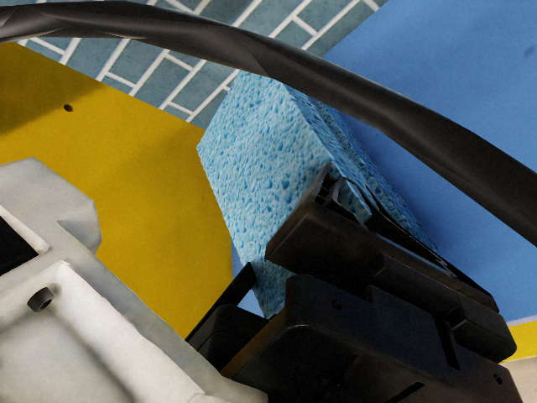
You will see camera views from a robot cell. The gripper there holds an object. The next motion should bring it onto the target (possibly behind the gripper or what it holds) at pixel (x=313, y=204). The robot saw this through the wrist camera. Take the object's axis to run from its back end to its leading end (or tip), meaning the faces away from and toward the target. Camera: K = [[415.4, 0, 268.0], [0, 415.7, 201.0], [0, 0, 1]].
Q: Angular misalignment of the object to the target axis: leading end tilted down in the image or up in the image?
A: Up
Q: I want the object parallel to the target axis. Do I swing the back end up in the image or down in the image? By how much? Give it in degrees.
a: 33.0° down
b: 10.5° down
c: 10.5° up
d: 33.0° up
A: c
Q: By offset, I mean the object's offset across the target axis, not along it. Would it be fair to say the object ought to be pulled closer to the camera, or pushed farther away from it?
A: pushed
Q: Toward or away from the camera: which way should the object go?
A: Away from the camera
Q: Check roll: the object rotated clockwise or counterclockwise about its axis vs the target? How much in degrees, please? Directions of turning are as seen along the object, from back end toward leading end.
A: Clockwise, 2.0°
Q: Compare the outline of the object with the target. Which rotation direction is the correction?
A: Counterclockwise
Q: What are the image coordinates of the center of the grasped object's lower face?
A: x=281, y=176
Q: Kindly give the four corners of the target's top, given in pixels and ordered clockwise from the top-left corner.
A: x=318, y=96, x=422, y=242, x=307, y=336, x=246, y=181
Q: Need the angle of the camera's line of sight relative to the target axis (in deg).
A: 45.8°
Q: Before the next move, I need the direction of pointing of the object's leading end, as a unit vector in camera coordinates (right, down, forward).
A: [0.78, 0.09, 0.62]
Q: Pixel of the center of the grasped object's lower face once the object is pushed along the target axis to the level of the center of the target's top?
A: x=323, y=194
